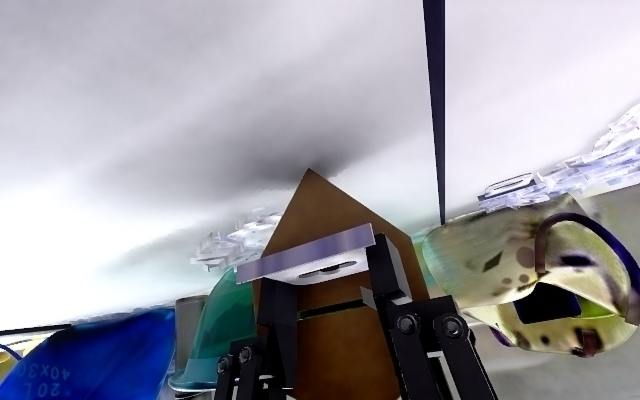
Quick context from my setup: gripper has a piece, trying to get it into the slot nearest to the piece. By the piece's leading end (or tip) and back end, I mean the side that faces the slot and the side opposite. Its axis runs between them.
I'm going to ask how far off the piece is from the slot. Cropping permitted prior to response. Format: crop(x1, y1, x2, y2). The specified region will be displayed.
crop(270, 160, 480, 370)
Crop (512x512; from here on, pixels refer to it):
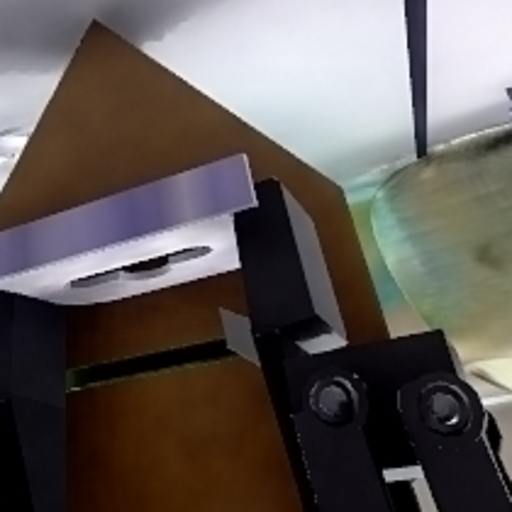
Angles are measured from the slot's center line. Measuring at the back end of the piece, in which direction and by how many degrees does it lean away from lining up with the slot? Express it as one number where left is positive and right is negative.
+15.4°
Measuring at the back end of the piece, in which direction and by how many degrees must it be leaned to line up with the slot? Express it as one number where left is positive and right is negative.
-15.4°
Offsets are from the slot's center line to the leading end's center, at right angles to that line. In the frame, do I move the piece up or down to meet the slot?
down
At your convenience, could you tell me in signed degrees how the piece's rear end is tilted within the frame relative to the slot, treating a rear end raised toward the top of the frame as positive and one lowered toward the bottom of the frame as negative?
+7.8°
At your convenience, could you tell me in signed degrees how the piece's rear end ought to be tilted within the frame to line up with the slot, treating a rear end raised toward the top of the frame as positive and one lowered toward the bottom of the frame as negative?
-7.8°
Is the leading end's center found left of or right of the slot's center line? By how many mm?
5.7 mm right
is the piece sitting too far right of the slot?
yes
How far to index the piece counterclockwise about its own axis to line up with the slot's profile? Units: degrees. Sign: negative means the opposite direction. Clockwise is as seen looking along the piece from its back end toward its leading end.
0.8
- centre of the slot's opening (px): x=162, y=361
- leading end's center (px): x=173, y=280
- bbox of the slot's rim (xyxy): [57, 329, 273, 392]
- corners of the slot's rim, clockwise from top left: x=57, y=372, x=268, y=329, x=273, y=349, x=60, y=392
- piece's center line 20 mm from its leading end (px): x=114, y=255
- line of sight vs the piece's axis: 27.6°
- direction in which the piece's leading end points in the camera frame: [0.49, 0.40, 0.77]
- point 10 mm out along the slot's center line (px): x=151, y=364
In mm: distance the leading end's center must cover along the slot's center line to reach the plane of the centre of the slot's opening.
Hard to tell from nearly end-on: roughly 12 to 27 mm. A look from the side would settle it.
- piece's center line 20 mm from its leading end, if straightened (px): x=148, y=273
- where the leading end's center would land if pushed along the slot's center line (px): x=189, y=285
